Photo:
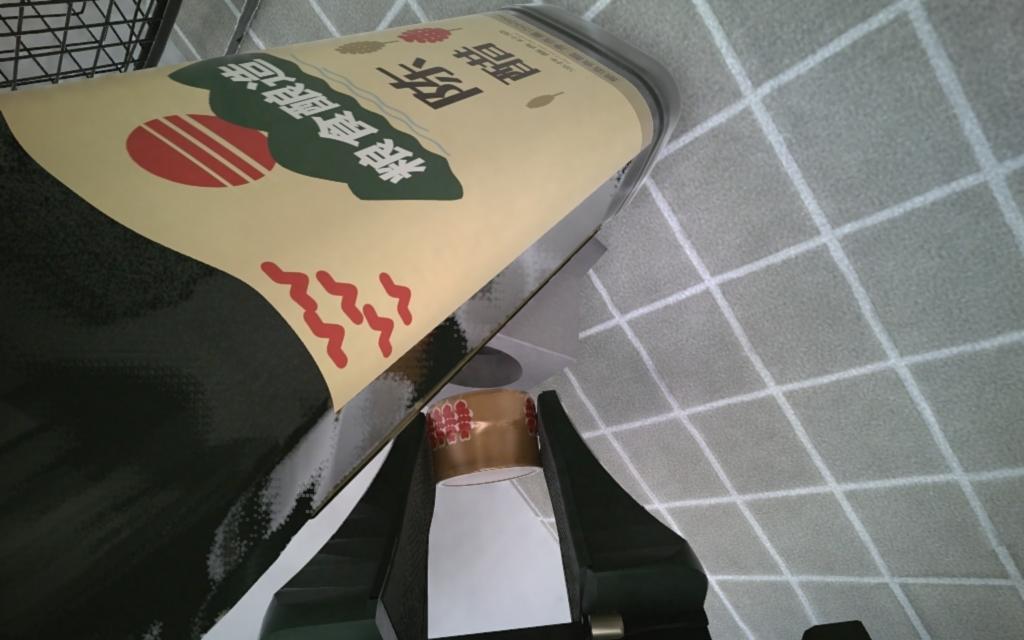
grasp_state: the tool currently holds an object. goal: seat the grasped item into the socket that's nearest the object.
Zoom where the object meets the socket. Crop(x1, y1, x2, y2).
crop(340, 280, 600, 540)
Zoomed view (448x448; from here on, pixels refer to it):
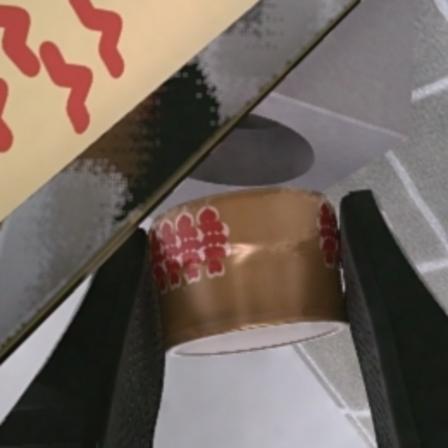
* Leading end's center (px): (241, 214)
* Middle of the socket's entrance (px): (223, 149)
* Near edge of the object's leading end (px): (248, 187)
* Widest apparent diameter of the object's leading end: 187 px
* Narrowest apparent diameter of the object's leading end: 47 px
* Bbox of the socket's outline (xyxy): [133, 107, 314, 186]
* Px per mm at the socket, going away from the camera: 2.1
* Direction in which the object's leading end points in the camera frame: [-0.15, -0.91, 0.39]
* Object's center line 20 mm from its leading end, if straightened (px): (226, 325)
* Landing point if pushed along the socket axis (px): (250, 141)

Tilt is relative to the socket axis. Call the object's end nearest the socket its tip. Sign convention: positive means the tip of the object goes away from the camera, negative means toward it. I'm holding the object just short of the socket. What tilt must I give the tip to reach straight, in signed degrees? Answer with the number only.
5.5

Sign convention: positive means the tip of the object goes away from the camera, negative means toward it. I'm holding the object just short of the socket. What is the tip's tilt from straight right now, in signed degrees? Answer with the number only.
-5.5

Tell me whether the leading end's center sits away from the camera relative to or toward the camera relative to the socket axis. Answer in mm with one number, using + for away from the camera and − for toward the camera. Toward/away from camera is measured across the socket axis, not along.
-5

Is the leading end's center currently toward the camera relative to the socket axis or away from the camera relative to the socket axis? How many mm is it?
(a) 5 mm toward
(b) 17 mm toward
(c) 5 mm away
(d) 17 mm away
a

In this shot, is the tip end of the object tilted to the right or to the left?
It's tilted to the left.

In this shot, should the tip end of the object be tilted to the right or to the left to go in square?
It should be tilted to the right.
